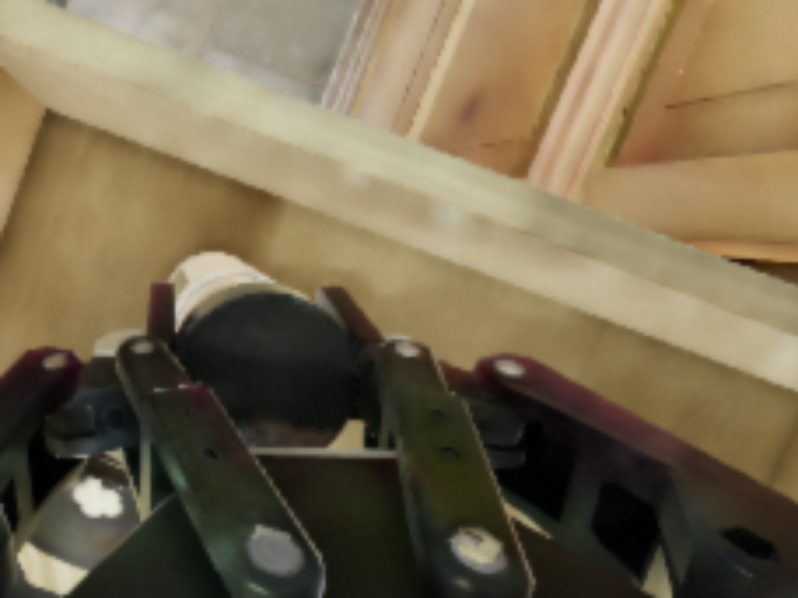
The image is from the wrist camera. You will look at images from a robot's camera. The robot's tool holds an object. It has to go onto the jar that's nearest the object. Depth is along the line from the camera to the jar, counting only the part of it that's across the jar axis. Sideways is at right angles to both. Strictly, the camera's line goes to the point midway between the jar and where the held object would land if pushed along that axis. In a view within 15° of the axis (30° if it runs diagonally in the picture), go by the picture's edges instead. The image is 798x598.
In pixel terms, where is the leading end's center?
(254, 366)
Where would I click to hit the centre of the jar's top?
(243, 346)
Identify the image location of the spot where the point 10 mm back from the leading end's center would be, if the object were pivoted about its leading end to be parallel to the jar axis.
(261, 378)
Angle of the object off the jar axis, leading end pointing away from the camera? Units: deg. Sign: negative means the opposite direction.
-5
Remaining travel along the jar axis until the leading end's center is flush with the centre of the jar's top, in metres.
Can't tell exactly at this size: roughly 0.0120 to 0.0300 m. A closer look would settle it.
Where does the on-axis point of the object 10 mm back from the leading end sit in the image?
(263, 381)
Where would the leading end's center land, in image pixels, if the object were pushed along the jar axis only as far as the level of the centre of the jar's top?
(242, 345)
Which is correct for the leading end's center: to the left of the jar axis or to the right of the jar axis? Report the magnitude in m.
0.0002 m left
